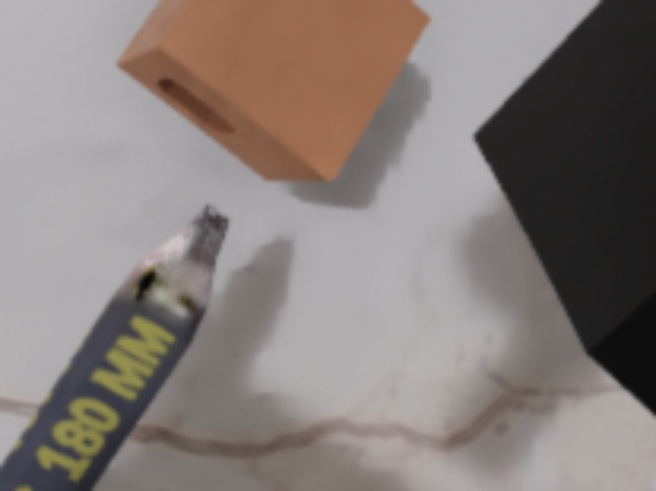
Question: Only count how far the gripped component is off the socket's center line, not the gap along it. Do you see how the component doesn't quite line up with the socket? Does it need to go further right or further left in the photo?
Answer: It needs to go further left.

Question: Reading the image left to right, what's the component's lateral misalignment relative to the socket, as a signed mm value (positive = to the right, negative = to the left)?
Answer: +12.0 mm

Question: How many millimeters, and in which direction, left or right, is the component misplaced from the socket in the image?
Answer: 12.0 mm, right

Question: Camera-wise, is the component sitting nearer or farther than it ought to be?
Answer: nearer

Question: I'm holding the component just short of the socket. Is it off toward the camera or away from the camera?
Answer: It's off toward the camera.
